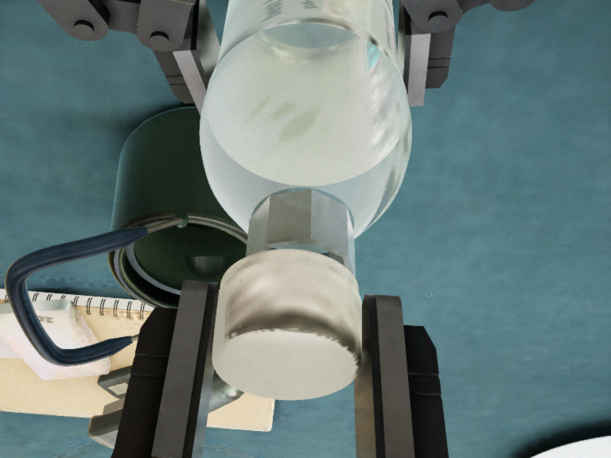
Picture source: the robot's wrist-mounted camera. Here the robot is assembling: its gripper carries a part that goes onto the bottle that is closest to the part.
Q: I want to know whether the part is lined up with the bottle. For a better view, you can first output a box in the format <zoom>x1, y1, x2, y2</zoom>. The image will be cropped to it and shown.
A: <zoom>160, 130, 430, 400</zoom>
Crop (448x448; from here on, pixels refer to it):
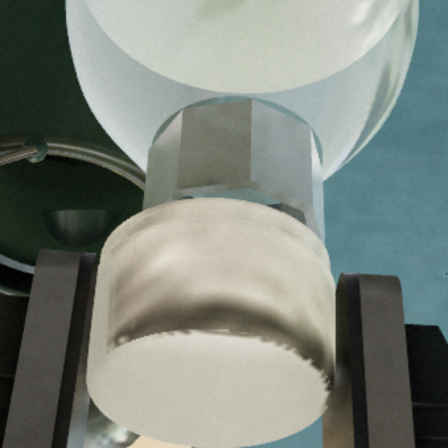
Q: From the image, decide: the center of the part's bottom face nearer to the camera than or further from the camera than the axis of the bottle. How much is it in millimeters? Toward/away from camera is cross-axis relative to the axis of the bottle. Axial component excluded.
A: Nearer, 4.0 mm
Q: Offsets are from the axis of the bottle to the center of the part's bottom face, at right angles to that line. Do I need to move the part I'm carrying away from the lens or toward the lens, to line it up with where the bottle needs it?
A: I need to move it away from the lens.
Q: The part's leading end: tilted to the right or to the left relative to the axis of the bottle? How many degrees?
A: 0 degrees
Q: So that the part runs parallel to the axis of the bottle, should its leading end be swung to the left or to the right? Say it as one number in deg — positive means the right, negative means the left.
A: 0
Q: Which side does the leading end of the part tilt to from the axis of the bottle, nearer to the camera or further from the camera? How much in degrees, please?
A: Nearer, 3 degrees
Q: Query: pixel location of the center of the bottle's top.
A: (233, 241)
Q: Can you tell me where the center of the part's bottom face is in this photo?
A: (215, 266)
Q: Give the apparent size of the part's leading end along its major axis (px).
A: 230 px
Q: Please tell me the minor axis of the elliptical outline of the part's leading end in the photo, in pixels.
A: 131 px
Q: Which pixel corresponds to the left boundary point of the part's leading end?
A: (100, 262)
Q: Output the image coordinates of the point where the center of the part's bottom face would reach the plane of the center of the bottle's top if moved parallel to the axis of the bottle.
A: (217, 222)
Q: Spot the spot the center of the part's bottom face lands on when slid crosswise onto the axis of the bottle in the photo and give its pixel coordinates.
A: (231, 285)
